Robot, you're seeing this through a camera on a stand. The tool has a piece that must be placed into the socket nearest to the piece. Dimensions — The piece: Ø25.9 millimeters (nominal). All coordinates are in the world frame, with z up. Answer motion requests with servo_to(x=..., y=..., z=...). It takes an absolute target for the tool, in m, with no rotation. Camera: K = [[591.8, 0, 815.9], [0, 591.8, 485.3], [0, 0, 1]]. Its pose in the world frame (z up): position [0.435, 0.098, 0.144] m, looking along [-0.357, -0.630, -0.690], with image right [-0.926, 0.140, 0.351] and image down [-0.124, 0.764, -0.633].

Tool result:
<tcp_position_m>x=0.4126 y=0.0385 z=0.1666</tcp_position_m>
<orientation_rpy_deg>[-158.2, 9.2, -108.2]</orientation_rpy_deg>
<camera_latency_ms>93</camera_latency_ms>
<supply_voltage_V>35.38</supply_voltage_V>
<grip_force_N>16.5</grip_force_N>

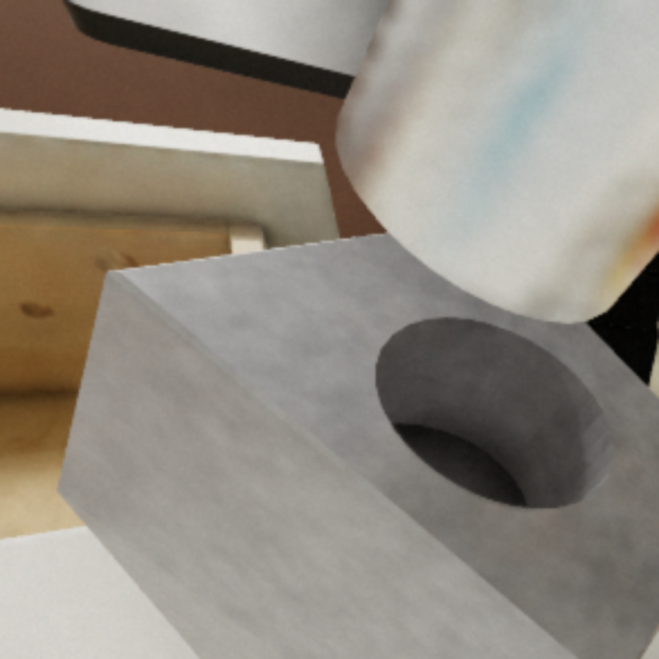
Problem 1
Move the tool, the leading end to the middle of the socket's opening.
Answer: servo_to(x=0.4105, y=0.0410, z=0.1440)

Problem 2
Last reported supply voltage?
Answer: 35.38 V
